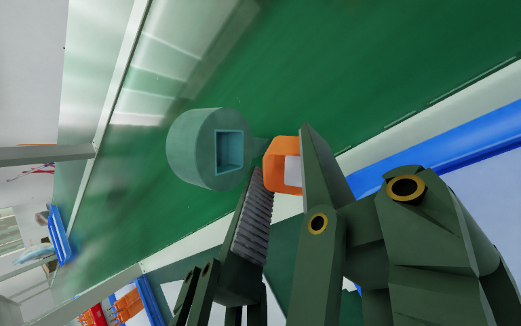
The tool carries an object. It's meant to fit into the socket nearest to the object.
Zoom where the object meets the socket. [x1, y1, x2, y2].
[190, 80, 330, 220]
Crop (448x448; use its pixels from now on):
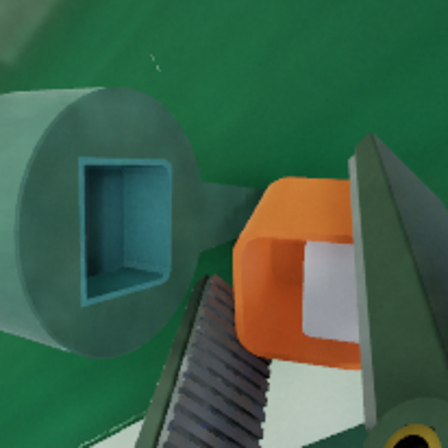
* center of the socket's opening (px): (130, 227)
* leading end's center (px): (251, 259)
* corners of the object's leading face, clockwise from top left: (265, 182), (266, 275), (236, 344), (231, 238)
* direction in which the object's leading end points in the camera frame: [-0.96, -0.10, 0.27]
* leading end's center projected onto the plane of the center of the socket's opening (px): (136, 242)

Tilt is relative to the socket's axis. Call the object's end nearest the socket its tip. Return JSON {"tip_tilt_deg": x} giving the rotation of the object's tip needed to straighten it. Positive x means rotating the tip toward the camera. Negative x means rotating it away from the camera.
{"tip_tilt_deg": -15}

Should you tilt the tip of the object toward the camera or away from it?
away

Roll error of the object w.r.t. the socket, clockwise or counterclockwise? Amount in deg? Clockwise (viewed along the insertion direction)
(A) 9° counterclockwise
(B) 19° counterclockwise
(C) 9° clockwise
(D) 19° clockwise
B

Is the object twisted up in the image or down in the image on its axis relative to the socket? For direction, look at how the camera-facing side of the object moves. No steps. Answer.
down

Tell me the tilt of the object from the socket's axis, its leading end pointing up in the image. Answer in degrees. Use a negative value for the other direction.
-3

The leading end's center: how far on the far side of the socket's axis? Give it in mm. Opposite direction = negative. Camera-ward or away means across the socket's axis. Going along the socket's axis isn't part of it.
3.3

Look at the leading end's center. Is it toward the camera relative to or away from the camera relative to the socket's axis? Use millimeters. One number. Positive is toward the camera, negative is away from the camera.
-3.3
